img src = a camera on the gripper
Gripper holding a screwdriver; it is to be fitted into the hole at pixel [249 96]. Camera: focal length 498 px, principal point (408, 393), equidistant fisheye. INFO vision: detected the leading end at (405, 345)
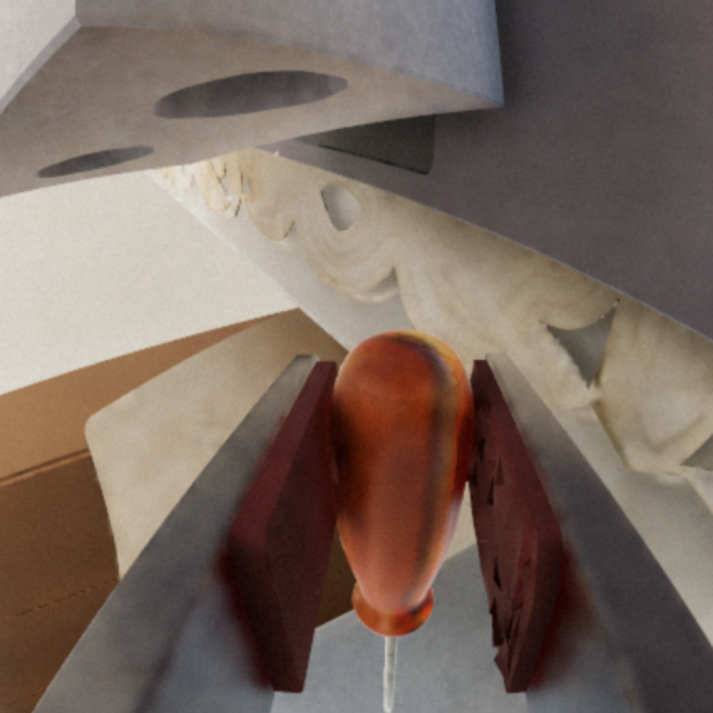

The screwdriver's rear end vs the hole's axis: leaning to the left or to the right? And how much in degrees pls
left, 4°
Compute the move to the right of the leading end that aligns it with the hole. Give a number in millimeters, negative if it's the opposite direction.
-15.6
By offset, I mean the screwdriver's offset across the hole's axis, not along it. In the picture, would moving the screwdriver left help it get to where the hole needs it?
Yes
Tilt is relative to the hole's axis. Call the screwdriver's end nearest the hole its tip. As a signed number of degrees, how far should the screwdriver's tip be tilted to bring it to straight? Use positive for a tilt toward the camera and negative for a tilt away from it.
-14°
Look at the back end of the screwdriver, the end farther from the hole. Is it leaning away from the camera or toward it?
Away
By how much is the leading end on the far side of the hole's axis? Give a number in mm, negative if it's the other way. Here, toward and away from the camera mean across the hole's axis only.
-6.3
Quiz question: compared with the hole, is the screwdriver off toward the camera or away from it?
Toward it
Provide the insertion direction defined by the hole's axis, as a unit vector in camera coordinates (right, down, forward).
[-0.07, -0.91, -0.41]
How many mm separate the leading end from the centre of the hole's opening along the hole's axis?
32.1 mm
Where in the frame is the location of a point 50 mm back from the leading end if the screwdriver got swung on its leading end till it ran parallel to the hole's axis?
(426, 624)
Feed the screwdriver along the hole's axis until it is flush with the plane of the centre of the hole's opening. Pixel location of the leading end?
(385, 71)
